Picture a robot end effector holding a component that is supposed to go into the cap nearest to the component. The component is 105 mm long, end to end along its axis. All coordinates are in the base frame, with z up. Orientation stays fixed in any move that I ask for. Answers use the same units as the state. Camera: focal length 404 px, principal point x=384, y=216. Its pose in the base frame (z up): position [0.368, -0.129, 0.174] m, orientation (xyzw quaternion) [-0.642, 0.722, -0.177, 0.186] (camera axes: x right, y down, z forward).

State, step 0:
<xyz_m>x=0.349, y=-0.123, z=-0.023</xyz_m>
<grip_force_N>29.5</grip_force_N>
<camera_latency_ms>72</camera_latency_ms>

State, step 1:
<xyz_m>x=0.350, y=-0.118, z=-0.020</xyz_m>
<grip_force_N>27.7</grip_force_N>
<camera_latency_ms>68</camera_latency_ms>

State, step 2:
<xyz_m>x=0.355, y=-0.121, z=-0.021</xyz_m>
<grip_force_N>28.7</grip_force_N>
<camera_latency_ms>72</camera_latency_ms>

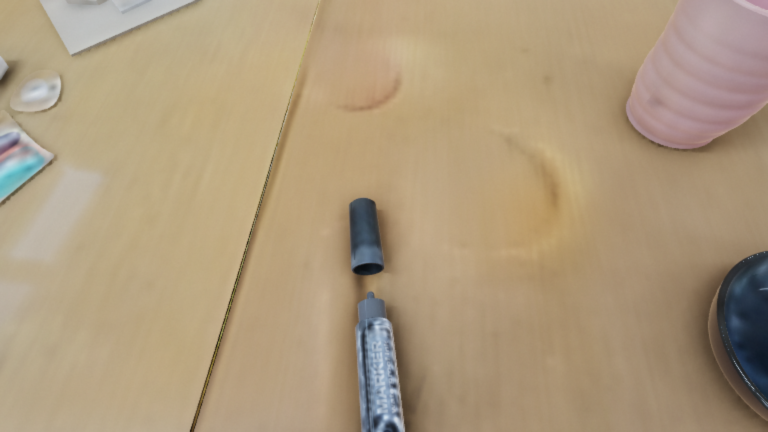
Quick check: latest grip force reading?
28.7 N
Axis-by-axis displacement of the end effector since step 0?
x=0.006, y=0.002, z=0.002
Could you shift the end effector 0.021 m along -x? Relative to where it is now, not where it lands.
x=-0.021, y=0.000, z=0.000
